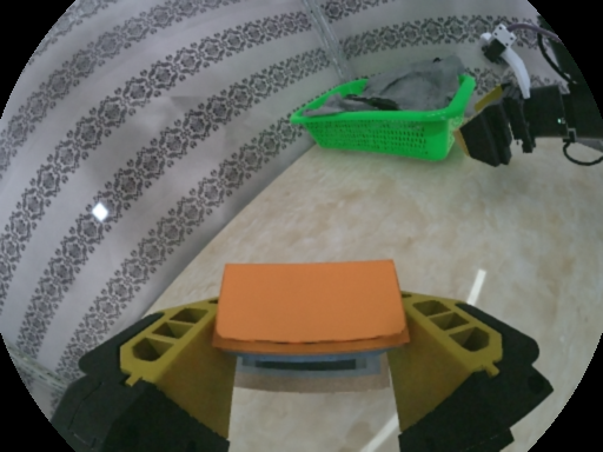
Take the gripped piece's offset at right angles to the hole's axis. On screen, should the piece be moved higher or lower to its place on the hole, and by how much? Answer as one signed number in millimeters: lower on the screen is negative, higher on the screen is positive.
-2.3 mm
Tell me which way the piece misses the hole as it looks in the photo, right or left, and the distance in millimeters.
Right, 3.2 millimeters
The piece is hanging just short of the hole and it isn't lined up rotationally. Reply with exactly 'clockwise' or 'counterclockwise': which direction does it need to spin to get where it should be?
clockwise
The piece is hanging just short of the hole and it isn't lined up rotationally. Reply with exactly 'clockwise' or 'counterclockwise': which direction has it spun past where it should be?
counterclockwise
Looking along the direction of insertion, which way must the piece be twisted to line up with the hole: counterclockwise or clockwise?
clockwise
